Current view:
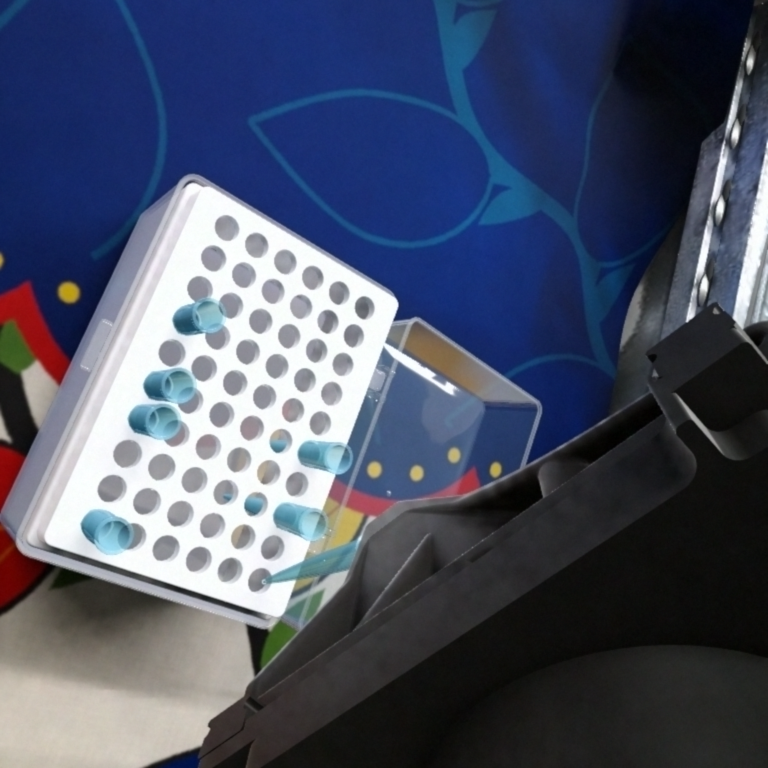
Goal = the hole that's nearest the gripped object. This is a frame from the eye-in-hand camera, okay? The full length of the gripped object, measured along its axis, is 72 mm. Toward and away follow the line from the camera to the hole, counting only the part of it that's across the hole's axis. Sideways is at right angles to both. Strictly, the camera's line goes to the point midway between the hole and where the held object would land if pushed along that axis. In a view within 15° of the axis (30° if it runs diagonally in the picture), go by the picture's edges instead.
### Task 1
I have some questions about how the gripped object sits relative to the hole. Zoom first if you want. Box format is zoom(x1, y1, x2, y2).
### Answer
zoom(220, 530, 320, 630)
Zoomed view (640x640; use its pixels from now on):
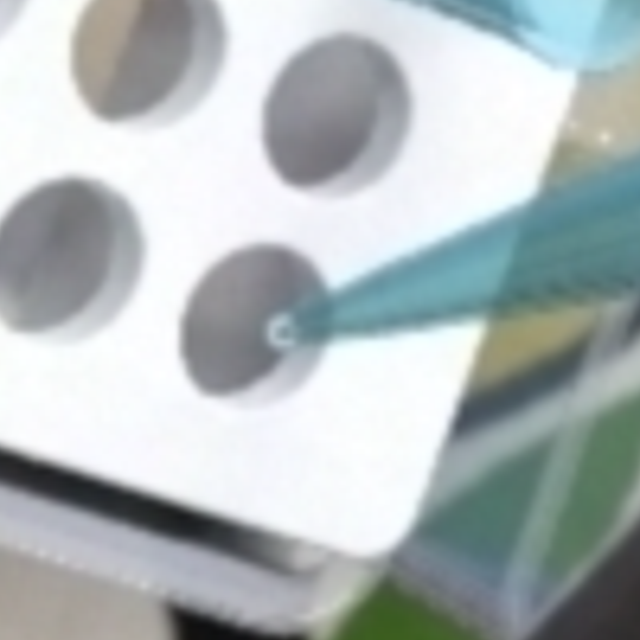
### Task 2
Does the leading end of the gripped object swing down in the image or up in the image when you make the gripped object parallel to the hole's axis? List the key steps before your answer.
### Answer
Leading end at (283, 332)
20 mm back along its center line: (515, 262)
If it were straight, that would be at (469, 417)
The difference has a component of 160.2 px up in the image
At about 23.34 px/mm, that's 160.2 / 23.34 = 6.9 mm
Its rear end leans asin(6.9 / 20) = 20° that way, so its leading end points down in the image
Final answer: up
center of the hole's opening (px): (256, 329)
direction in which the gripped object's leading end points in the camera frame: [-0.62, 0.33, 0.71]
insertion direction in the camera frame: [-0.54, 0.02, 0.84]
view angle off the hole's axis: 27°
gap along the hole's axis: 2.9 mm
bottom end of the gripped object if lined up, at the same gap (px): (281, 341)
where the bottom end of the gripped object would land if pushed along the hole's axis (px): (258, 321)
